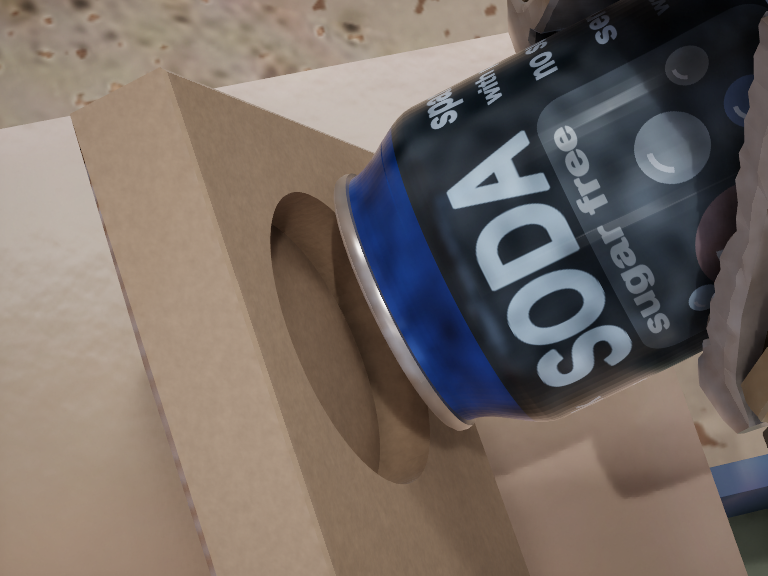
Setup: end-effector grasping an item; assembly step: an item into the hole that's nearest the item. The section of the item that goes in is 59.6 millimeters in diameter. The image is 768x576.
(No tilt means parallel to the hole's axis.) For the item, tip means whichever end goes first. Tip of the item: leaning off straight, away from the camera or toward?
Toward
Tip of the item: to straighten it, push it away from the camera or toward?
Away
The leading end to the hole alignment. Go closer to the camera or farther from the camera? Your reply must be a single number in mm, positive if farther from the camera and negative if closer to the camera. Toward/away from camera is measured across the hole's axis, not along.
-4.8
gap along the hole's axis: 9.2 mm
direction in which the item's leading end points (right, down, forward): [-0.88, 0.43, 0.20]
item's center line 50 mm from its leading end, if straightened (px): [637, 202]
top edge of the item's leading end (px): [339, 178]
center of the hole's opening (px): [355, 335]
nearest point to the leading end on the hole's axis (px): [396, 317]
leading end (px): [399, 304]
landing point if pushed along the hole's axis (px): [358, 322]
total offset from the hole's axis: 5.3 mm
